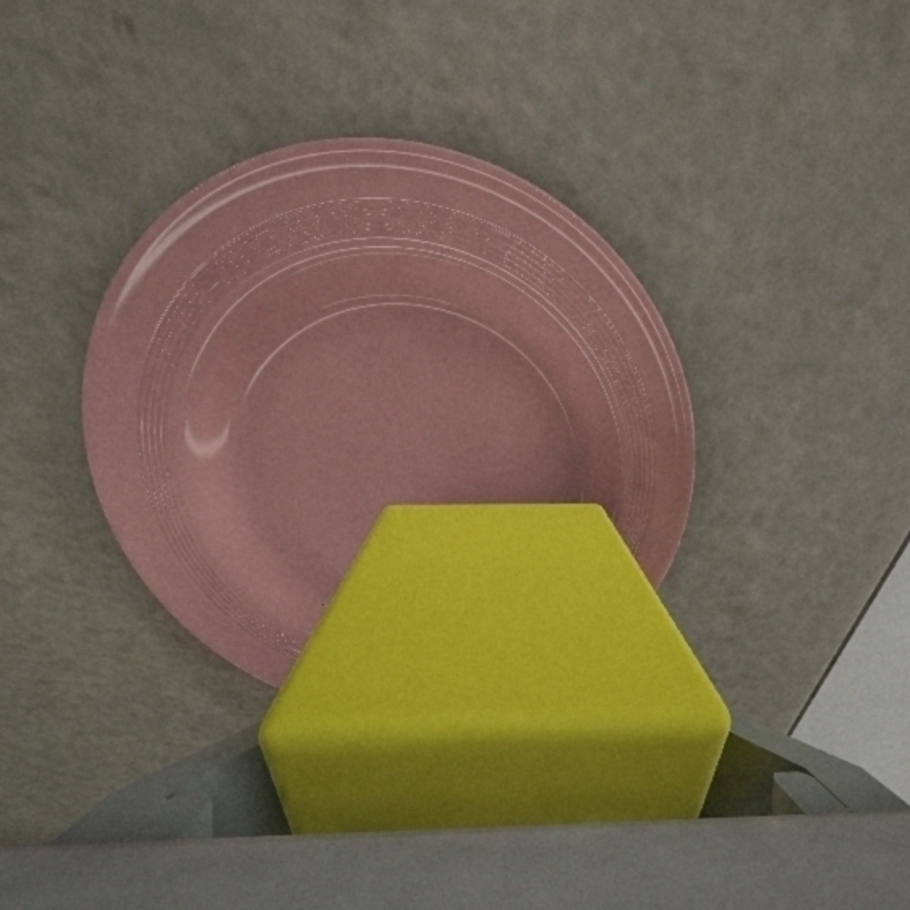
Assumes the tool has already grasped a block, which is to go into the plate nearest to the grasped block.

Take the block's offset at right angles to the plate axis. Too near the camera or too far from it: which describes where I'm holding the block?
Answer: Too far from it.
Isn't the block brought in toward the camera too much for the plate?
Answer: No
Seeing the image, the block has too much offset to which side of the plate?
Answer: The right
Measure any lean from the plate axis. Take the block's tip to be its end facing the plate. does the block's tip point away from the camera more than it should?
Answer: no
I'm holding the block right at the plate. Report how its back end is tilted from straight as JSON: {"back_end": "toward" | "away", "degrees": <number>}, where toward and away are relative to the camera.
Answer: {"back_end": "away", "degrees": 3}
